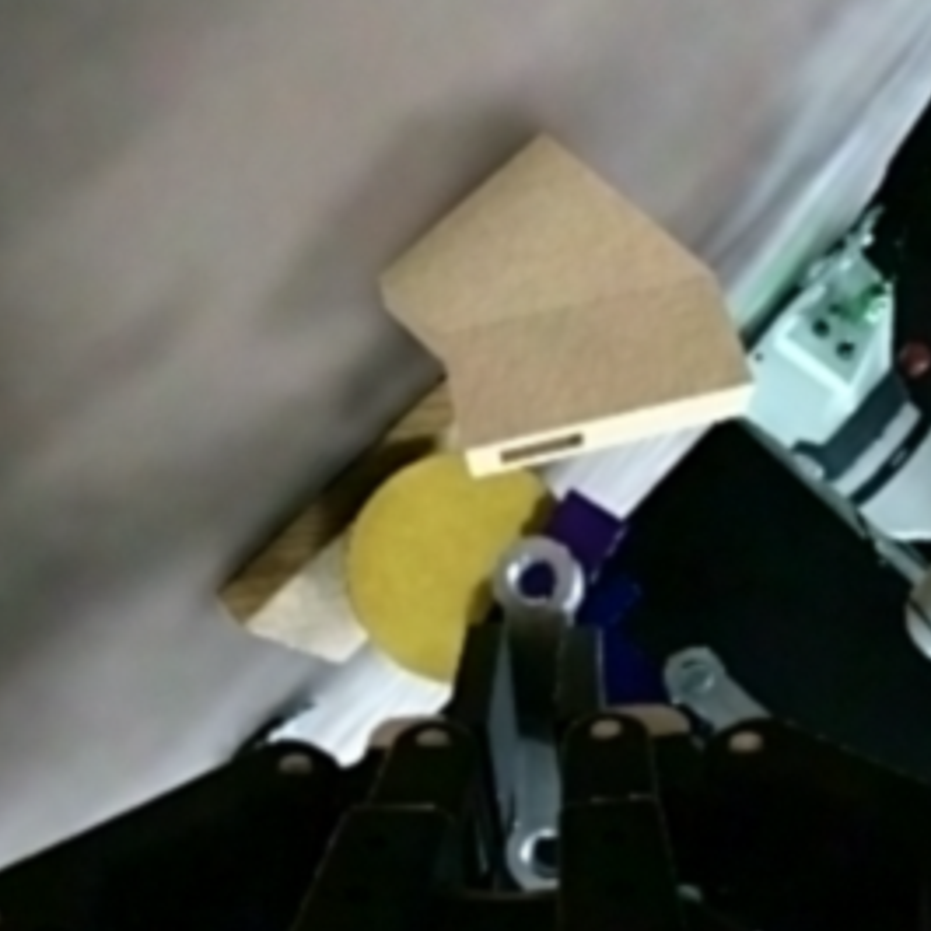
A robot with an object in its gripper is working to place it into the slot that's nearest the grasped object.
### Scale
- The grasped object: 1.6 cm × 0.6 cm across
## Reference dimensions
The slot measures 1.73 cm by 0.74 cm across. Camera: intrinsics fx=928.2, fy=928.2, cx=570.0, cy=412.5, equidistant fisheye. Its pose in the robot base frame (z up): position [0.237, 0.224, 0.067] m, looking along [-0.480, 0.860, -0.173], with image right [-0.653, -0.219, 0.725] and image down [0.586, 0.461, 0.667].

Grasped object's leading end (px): (535, 538)
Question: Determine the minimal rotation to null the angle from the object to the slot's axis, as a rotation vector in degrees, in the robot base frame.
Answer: [10, -8, -7]
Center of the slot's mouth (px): (541, 448)
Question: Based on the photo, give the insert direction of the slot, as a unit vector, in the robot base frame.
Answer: [-0.56, 0.00, -0.83]
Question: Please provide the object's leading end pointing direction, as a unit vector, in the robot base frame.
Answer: [-0.66, -0.21, -0.72]
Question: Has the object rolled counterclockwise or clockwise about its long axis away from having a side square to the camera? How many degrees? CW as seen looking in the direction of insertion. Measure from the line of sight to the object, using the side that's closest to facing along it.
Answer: Counterclockwise, 13°
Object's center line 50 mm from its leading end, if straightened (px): (601, 799)
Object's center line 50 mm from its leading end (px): (548, 803)
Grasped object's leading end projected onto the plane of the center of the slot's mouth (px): (512, 441)
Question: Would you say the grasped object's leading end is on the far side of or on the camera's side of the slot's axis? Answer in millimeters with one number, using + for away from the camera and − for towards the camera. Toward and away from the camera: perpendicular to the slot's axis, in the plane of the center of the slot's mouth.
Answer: -7.0
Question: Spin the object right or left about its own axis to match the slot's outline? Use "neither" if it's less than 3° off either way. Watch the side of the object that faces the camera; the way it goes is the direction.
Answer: Right
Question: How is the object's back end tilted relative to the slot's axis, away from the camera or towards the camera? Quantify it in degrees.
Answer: Away, 9°
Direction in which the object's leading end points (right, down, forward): [-0.05, -0.96, 0.26]
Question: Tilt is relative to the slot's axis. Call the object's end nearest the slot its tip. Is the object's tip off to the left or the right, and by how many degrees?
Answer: The right, 11°
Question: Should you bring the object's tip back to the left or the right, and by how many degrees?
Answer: The left, 11°
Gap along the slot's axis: 20.3 mm
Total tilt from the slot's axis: 15°
